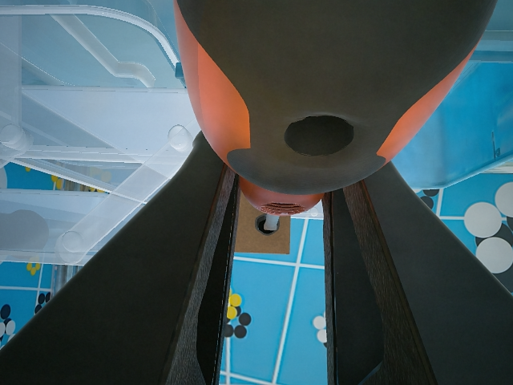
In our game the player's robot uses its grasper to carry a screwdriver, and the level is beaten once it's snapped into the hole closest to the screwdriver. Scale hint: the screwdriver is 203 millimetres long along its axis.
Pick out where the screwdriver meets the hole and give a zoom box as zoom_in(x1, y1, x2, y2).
zoom_in(230, 180, 330, 280)
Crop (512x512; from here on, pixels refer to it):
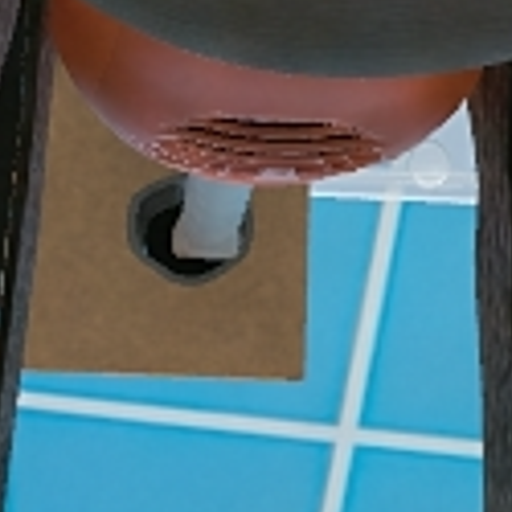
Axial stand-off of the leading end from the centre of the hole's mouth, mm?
Can't tell exactly from nearly end-on: probably 0 to 5 mm. A side view would settle it.
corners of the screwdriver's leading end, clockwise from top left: [176, 247], [230, 250], [229, 261], [175, 258]
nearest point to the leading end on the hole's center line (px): [189, 224]
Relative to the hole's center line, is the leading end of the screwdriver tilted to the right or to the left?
left
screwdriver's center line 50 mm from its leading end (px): [221, 164]
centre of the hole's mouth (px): [189, 225]
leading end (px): [202, 254]
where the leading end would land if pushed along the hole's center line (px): [202, 254]
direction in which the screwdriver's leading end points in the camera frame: [0.00, 0.21, 0.98]
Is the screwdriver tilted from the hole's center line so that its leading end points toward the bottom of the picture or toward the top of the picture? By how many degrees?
down, 5 degrees
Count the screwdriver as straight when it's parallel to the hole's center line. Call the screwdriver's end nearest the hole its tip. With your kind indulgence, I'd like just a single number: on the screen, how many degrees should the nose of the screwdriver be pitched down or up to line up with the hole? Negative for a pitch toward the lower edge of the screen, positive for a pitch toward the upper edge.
+5°
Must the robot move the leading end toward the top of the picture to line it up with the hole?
yes
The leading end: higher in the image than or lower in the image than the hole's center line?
lower
